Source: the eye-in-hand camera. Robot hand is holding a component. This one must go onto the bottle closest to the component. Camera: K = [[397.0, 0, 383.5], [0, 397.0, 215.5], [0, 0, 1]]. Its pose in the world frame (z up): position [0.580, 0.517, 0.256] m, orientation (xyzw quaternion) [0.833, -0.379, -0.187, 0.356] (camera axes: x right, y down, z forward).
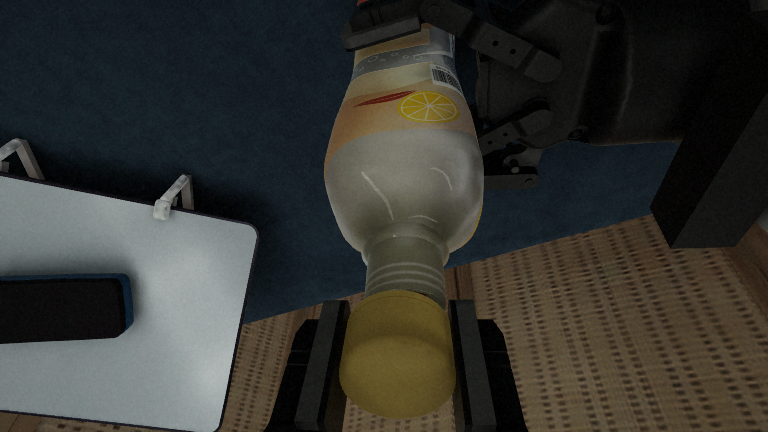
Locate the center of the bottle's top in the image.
(405,310)

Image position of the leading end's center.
(398,330)

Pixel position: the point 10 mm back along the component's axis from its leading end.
(397,356)

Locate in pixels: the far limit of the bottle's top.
(404,329)

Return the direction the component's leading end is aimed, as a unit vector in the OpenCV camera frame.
[0.06, -0.47, 0.88]

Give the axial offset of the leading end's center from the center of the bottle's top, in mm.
7.8

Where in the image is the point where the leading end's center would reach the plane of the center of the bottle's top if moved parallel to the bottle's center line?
(399,307)

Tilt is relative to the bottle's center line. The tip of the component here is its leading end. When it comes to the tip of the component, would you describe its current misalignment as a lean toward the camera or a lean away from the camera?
Away

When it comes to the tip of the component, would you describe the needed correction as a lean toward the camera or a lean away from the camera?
Toward

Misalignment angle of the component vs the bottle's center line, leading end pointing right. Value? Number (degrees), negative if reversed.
+1

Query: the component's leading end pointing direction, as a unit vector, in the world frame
[-0.24, -0.23, -0.94]

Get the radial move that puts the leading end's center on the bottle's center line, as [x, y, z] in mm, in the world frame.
[-0.2, -2.6, 0.0]
